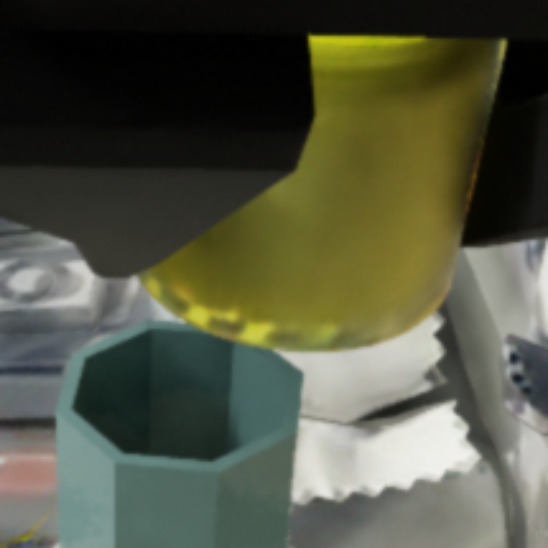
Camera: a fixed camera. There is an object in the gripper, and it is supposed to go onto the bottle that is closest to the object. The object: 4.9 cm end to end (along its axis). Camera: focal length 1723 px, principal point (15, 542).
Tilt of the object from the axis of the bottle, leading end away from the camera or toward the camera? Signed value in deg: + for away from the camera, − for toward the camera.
-1.7
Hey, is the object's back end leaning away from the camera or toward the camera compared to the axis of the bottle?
Away
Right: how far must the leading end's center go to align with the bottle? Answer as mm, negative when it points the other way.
-9
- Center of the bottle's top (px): (181, 391)
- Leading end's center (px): (284, 263)
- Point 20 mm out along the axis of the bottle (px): (187, 204)
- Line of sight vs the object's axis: 58.6°
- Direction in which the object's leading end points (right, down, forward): [-0.03, 0.75, 0.66]
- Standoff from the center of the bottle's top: 14 mm
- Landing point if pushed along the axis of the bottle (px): (273, 389)
